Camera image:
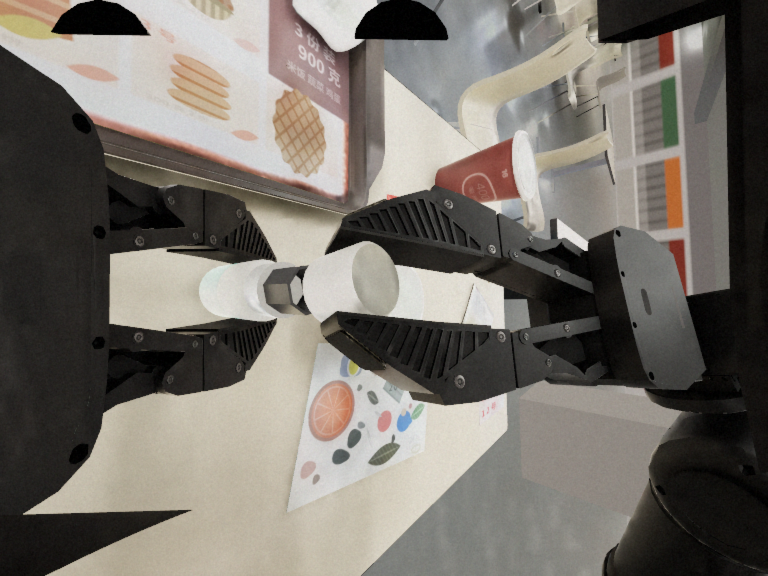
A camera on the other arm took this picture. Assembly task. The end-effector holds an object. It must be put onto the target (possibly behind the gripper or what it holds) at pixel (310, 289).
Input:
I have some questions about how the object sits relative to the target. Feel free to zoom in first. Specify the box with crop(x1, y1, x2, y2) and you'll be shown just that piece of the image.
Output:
crop(250, 190, 410, 350)
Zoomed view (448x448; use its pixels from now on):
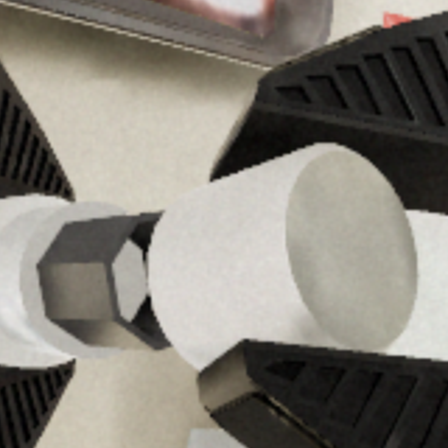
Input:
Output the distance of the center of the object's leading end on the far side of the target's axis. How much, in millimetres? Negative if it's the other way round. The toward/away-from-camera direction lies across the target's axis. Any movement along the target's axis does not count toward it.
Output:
-2.8
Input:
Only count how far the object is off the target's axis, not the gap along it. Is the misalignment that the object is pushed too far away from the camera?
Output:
No
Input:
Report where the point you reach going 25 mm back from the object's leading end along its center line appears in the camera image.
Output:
(354, 251)
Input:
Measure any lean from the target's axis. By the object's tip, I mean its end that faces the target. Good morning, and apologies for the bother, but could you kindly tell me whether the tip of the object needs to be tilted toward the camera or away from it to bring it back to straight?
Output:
Away
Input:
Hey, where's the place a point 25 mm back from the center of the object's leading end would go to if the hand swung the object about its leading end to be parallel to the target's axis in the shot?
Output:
(349, 280)
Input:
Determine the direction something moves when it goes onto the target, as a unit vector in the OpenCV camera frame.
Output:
[-0.75, 0.02, 0.66]
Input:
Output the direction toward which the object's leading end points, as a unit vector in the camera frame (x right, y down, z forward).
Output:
[-0.77, 0.17, 0.61]
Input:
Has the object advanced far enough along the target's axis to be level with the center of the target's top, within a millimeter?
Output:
No
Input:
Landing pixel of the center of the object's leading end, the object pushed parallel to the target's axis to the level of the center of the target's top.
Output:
(155, 283)
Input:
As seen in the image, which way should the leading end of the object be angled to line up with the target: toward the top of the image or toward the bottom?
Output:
top
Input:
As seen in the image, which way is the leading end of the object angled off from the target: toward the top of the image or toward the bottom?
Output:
bottom
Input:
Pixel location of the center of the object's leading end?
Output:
(230, 281)
